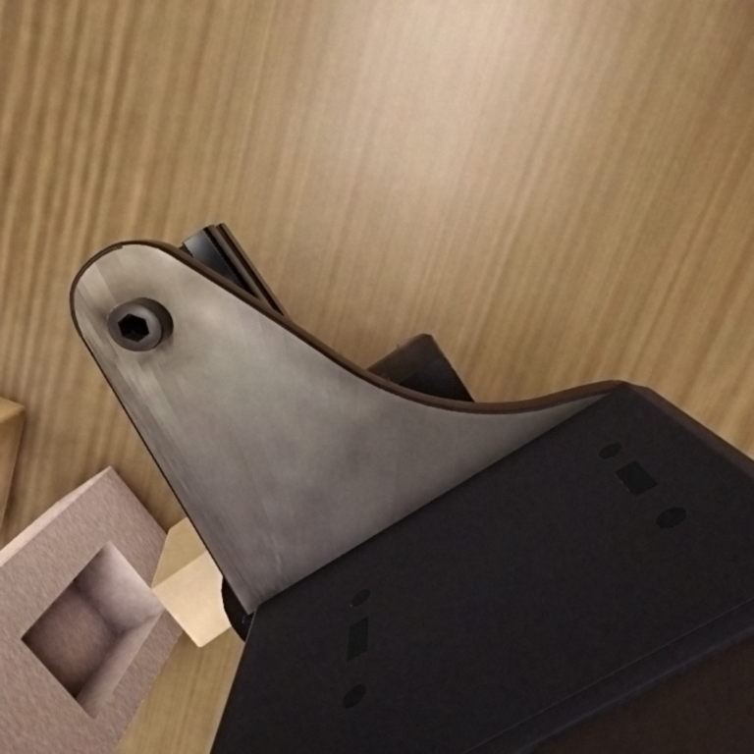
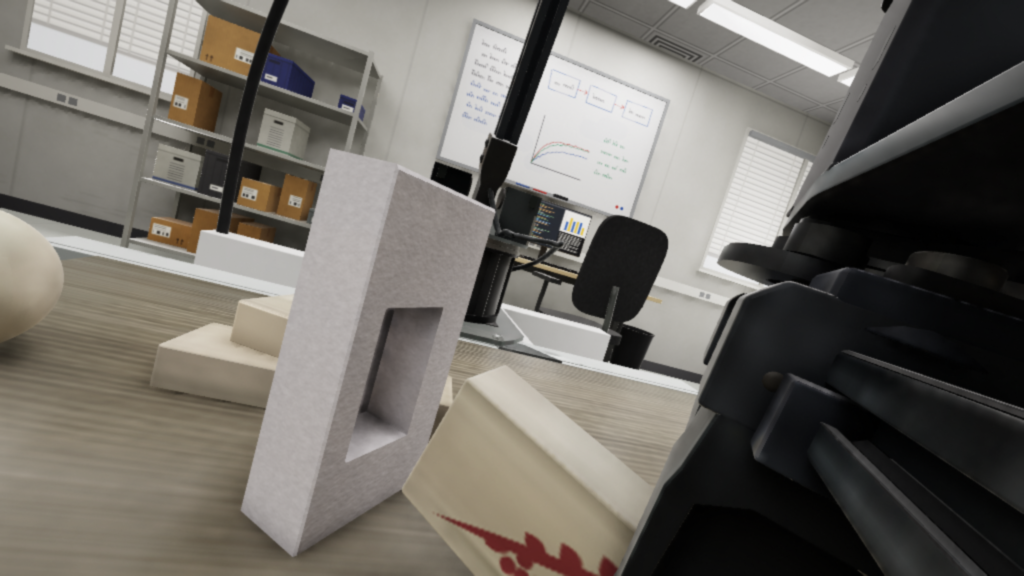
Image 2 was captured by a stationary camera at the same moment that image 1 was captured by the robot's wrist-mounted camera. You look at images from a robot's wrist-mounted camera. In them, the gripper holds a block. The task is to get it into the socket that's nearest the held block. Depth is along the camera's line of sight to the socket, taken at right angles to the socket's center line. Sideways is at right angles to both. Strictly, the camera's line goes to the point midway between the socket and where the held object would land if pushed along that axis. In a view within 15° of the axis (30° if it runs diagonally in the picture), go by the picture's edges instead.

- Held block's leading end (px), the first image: [182, 584]
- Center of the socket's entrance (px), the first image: [102, 620]
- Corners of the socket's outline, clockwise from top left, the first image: [109, 539], [166, 607], [94, 721], [19, 638]
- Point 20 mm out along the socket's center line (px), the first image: [177, 575]
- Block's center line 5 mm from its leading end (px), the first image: [203, 569]
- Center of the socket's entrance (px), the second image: [398, 379]
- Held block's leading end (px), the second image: [453, 424]
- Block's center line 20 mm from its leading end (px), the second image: [527, 498]
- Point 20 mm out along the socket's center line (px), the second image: [469, 416]
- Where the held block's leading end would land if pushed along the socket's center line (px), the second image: [387, 388]
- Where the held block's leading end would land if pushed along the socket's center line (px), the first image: [115, 625]

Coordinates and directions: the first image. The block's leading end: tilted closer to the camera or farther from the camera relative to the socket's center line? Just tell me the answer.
Closer

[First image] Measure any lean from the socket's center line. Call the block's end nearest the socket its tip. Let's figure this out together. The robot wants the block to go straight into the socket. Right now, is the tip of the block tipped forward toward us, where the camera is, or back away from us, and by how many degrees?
Forward toward us, 16 degrees.

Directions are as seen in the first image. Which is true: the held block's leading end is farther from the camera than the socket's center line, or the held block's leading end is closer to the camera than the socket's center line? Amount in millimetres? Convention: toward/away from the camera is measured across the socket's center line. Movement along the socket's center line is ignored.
3 mm farther

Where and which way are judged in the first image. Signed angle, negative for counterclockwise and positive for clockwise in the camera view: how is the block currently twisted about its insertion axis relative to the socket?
-3°

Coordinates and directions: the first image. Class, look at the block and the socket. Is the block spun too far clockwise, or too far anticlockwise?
anticlockwise

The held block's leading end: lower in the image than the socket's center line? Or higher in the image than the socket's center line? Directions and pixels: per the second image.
Lower

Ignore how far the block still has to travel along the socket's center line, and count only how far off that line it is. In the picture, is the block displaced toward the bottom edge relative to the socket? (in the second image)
Yes
